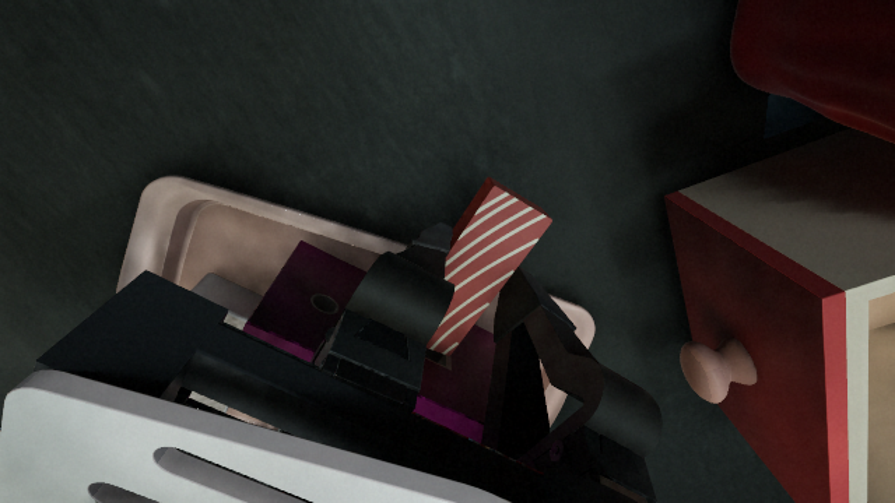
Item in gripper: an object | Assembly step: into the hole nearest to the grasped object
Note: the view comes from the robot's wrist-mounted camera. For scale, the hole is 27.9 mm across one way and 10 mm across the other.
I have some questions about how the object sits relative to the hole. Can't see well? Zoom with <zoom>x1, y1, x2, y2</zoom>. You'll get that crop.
<zoom>320, 180, 590, 450</zoom>
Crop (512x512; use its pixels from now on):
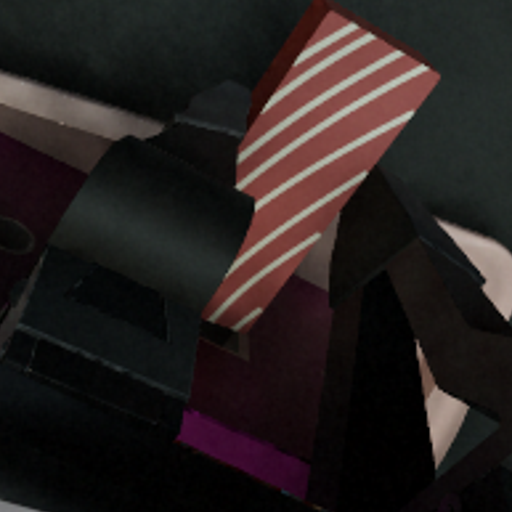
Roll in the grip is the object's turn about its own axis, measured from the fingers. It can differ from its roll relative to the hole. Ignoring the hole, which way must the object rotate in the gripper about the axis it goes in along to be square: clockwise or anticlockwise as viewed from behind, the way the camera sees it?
clockwise
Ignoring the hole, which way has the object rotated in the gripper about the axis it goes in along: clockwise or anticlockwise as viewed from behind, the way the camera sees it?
anticlockwise
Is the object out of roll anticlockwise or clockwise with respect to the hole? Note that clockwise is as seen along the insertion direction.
anticlockwise
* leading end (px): (190, 302)
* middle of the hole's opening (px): (184, 314)
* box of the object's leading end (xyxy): [134, 268, 245, 335]
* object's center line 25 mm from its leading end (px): (250, 218)
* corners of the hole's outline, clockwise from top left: (129, 275), (238, 325), (239, 354), (125, 302)
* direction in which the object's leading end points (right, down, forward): [-0.52, 0.77, 0.36]
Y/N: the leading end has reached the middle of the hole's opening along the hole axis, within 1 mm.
no
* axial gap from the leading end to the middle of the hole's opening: 3.0 mm
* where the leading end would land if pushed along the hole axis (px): (183, 312)
